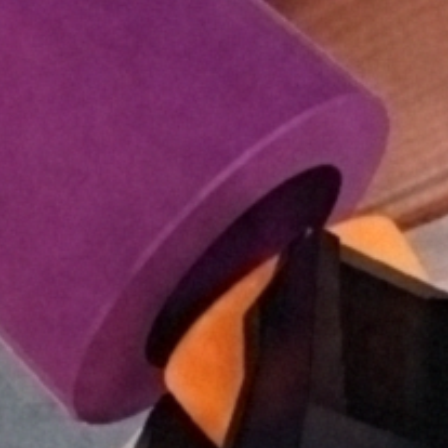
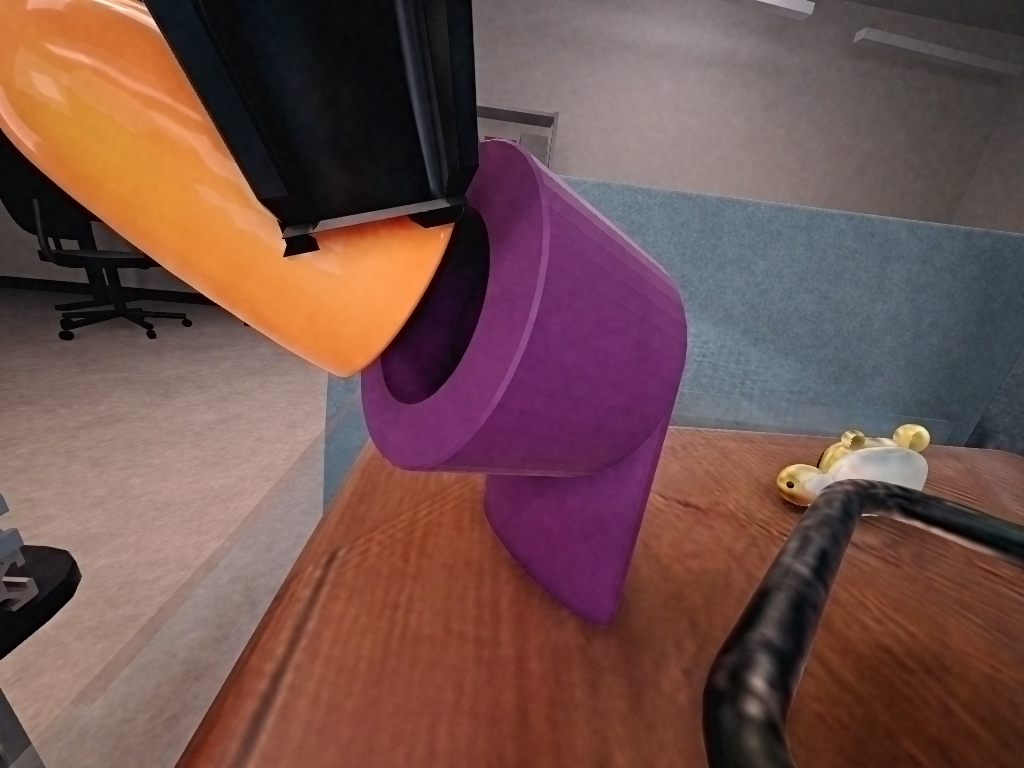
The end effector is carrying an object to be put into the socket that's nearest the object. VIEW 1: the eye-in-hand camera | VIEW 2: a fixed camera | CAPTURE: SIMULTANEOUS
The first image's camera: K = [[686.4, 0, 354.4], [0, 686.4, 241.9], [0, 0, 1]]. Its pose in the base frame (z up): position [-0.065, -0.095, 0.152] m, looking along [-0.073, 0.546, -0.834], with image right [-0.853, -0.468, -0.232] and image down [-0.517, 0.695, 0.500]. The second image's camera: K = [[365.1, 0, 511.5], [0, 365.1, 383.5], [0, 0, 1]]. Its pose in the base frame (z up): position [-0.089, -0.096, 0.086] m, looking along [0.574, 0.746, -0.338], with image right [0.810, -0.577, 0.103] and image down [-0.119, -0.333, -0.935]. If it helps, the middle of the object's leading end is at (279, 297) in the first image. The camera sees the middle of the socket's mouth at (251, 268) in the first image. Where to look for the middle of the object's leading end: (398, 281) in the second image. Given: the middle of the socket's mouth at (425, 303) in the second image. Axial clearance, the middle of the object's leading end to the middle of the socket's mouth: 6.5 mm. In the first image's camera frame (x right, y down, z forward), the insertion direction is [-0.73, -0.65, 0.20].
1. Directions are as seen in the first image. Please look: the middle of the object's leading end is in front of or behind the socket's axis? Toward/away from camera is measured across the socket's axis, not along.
In front
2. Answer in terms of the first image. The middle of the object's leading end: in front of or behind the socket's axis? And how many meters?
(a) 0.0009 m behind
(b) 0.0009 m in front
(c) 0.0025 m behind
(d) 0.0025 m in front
d
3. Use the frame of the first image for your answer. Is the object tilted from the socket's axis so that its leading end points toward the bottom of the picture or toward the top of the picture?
Up
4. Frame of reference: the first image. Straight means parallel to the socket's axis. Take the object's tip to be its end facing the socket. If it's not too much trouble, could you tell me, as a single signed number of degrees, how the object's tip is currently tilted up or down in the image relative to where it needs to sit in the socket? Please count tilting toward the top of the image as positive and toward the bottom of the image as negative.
+10°
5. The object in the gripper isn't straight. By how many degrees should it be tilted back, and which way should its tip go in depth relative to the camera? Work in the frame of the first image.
5°, tip toward the camera
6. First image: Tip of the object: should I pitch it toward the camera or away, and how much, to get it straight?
Toward, 5°
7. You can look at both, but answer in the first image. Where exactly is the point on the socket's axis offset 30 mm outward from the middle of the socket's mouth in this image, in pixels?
(408, 416)
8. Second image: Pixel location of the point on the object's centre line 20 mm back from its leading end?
(267, 200)
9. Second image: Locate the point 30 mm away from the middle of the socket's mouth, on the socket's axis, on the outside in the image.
(221, 227)
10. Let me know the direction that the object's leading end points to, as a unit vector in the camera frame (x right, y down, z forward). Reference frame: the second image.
[0.70, 0.38, 0.61]
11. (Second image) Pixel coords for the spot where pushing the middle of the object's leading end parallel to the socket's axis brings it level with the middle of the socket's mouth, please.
(432, 294)
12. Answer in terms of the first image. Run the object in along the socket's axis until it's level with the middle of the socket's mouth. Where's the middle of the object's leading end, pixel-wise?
(246, 265)
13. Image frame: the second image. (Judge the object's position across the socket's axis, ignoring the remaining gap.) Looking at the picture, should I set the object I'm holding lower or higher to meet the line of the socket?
lower
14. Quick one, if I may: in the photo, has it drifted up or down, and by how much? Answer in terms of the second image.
Up, 2.0 mm
